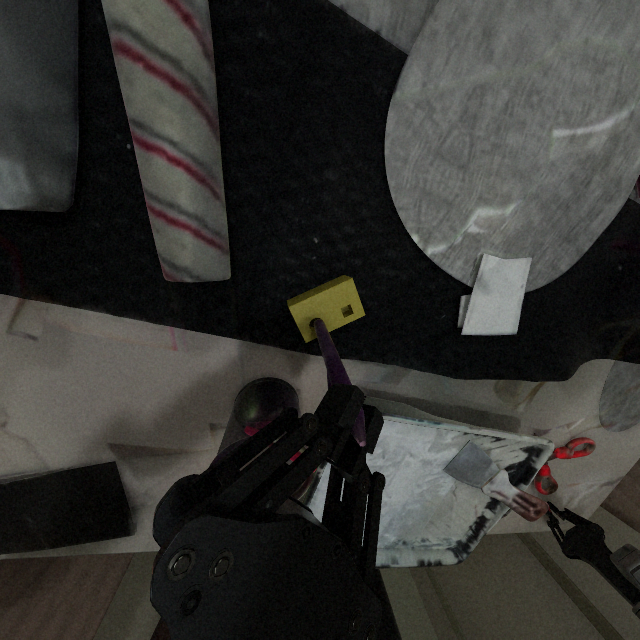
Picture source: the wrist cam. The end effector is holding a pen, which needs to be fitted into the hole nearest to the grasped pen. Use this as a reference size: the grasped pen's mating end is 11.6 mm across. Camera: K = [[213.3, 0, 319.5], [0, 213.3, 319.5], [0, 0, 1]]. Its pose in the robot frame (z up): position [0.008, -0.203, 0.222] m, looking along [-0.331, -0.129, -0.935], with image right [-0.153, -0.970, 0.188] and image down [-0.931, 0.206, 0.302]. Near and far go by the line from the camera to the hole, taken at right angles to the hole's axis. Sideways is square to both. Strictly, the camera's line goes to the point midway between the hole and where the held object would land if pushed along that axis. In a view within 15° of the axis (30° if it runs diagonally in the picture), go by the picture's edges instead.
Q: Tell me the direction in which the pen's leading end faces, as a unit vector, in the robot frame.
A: [0.02, -0.07, -1.00]
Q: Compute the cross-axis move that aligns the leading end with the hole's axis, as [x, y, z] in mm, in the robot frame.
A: [-2.0, 2.2, 0.0]
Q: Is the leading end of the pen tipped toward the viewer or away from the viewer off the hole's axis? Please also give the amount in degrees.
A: 0.0°
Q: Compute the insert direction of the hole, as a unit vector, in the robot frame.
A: [0.00, 0.00, -1.00]
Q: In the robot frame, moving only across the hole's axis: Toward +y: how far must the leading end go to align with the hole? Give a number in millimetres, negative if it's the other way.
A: +2.2
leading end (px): (318, 323)
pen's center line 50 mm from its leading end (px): (326, 345)
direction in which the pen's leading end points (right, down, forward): [-0.12, -0.34, 0.93]
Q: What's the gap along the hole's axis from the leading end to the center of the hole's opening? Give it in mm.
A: Unclear at this size: probably 0 to 20 mm. A closer look would settle it.
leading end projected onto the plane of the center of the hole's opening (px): (318, 322)
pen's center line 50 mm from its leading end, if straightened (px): (330, 342)
